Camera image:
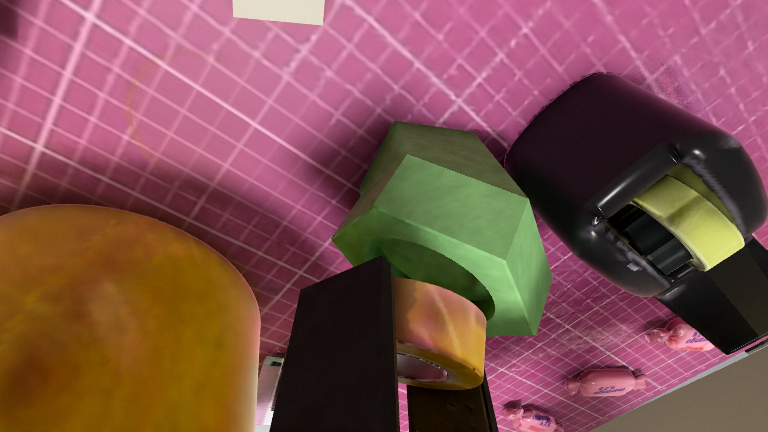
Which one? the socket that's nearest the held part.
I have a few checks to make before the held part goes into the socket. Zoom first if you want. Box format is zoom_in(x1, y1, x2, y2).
zoom_in(290, 152, 570, 432)
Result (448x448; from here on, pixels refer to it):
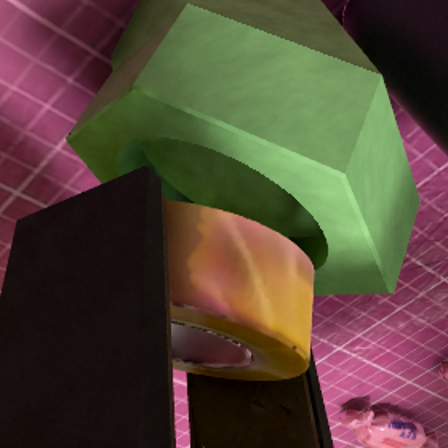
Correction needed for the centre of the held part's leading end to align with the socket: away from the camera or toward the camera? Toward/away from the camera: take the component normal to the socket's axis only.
away
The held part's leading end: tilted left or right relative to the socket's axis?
left
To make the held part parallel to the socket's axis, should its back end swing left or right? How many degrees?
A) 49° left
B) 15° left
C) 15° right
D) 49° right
B
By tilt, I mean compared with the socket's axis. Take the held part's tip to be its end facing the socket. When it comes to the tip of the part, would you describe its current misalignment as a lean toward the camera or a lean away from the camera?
Away
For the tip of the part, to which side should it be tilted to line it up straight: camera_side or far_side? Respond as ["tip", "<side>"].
["tip", "camera_side"]
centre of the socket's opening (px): (215, 211)
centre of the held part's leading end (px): (189, 254)
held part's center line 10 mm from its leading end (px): (179, 308)
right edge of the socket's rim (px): (321, 267)
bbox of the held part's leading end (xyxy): [73, 197, 314, 298]
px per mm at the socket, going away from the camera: 2.0
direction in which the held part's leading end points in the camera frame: [0.21, -0.80, 0.56]
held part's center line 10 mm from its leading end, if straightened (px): (165, 303)
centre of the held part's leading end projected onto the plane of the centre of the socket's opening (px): (216, 201)
